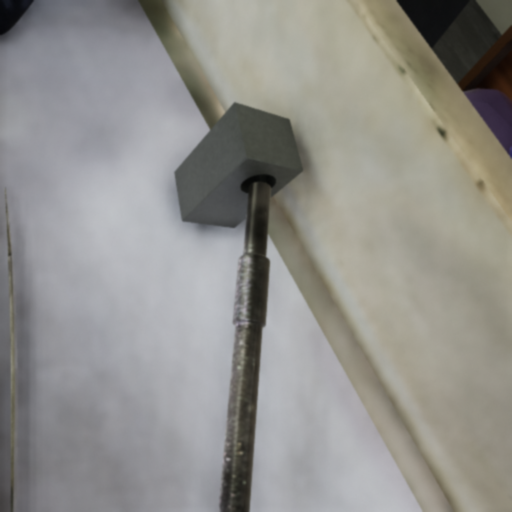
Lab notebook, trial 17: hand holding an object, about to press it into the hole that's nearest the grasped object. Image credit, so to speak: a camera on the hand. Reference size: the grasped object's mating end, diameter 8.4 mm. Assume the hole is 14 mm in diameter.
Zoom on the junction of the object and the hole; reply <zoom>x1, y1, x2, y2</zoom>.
<zoom>200, 160, 320, 280</zoom>
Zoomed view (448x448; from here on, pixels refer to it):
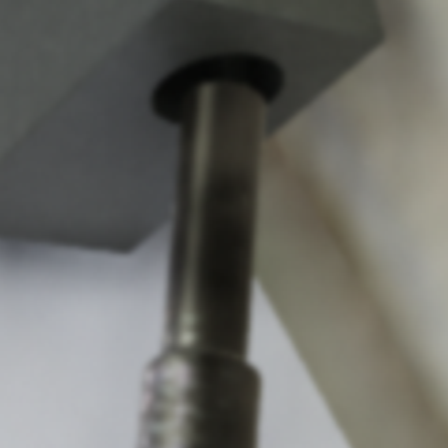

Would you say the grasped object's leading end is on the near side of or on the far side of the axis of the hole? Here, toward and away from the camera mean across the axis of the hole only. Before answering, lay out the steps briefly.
Leading end at [224, 101], hole at [217, 91]
Gap along the axis ≈ 3.0 mm
Pushed straight in, it lands at [218, 77]
Its miss has a component of 13.4 px to the near side
Scale that way ≈ 4.88 px/mm
Offset = 13.4 / 4.88 = 2.7 mm
So: near side

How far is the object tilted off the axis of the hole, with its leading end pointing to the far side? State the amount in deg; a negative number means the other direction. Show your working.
If it were straight, the object would be seen about 61° from end-on
It's seen about 59° from end-on
Its tail end leans 61 - 59 = 2° to the near side, so its leading end points to the far side
So: 2

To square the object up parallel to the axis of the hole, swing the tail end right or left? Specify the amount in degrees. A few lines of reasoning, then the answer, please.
Leading end at [224, 101]
30 mm back along its center line: [202, 374]
If it were straight, that would be at [286, 371]
The difference has a component of 82.4 px left
At about 10.49 px/mm, that's 82.4 / 10.49 = 7.9 mm
Its tail end leans asin(7.9 / 30) = 15° that way, so its leading end points right
So: 15° right

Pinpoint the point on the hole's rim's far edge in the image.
[225, 123]

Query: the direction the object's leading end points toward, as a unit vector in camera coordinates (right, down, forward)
[0.07, -0.92, 0.39]

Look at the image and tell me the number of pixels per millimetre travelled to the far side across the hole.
4.8
